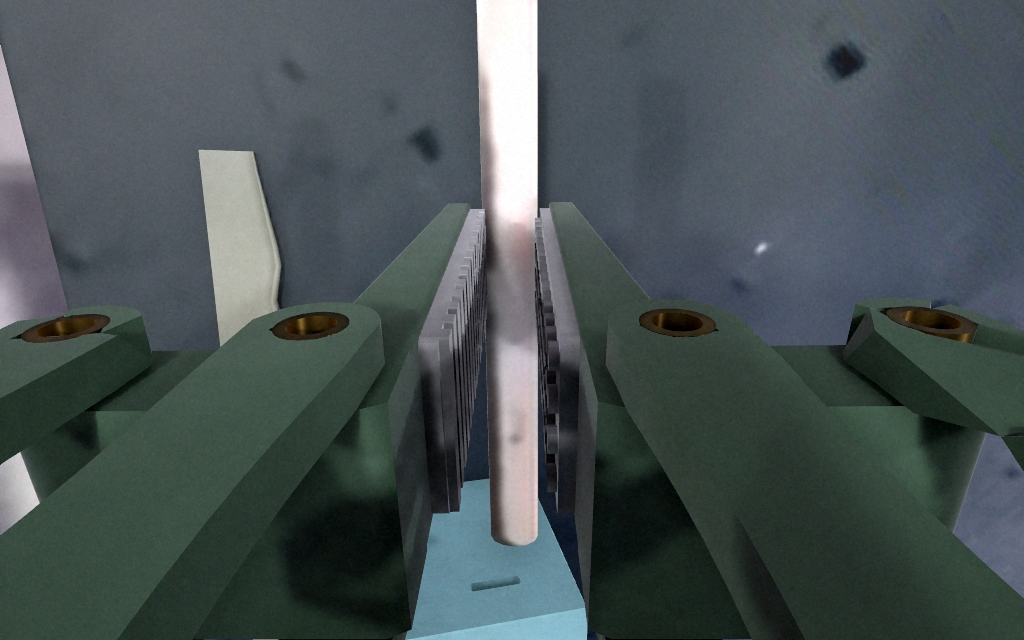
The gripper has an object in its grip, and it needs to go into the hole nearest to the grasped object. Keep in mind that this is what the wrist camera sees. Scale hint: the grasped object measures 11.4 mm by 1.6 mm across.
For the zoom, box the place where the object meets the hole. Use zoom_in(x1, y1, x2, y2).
zoom_in(370, 340, 670, 640)
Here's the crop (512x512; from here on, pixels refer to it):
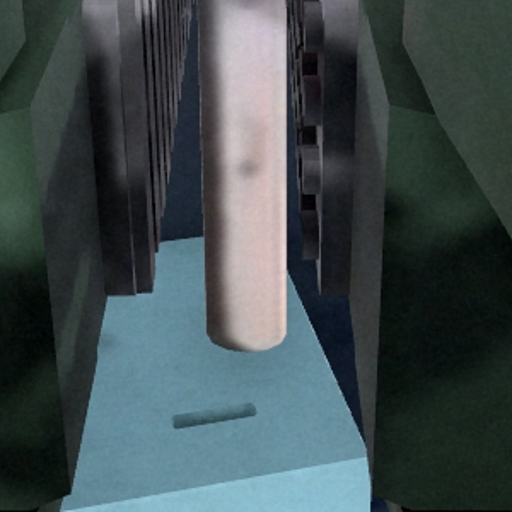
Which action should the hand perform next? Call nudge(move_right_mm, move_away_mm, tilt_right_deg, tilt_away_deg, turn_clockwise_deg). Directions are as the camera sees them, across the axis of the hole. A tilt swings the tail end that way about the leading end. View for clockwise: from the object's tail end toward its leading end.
nudge(-4.9, 1.9, 0, -1, -14)
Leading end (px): [246, 350]
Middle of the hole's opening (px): [214, 415]
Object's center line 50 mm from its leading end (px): [242, 18]
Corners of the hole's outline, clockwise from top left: [170, 415], [253, 402], [257, 415], [173, 429]
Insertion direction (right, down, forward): [0.01, 0.95, 0.30]
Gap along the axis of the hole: 12.9 mm
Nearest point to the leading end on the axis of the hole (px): [212, 342]
